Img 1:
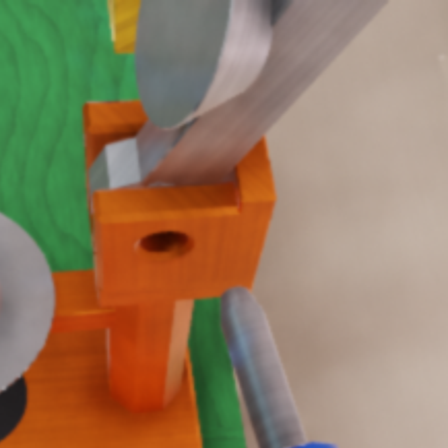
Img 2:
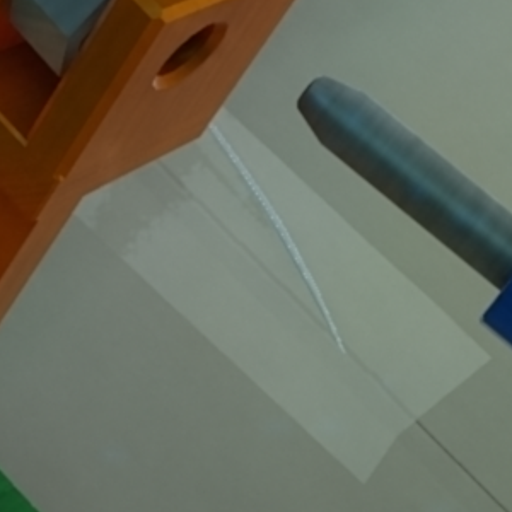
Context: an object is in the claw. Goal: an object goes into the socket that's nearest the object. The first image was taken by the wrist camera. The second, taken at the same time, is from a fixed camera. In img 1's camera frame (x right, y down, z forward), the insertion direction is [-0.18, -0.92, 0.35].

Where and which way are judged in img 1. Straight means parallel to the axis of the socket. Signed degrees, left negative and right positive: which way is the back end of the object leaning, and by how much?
+7.4°

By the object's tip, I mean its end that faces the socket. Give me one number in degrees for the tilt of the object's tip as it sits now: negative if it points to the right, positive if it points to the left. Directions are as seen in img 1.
+7.4°

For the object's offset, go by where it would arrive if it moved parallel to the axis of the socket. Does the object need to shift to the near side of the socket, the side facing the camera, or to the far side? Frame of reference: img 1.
near

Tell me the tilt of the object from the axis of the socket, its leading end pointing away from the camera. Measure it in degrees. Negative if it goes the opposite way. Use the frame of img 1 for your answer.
1.9
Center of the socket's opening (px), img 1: (164, 245)
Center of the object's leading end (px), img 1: (233, 292)
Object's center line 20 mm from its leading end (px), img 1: (277, 429)
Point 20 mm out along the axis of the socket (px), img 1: (184, 385)
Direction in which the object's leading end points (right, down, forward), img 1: [-0.31, -0.88, 0.37]
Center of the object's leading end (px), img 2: (307, 89)
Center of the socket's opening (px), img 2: (190, 54)
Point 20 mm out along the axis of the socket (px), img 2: (352, 223)
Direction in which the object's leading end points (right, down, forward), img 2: [-0.78, -0.63, 0.06]
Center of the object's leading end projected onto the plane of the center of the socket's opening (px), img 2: (248, 28)
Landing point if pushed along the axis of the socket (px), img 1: (225, 240)
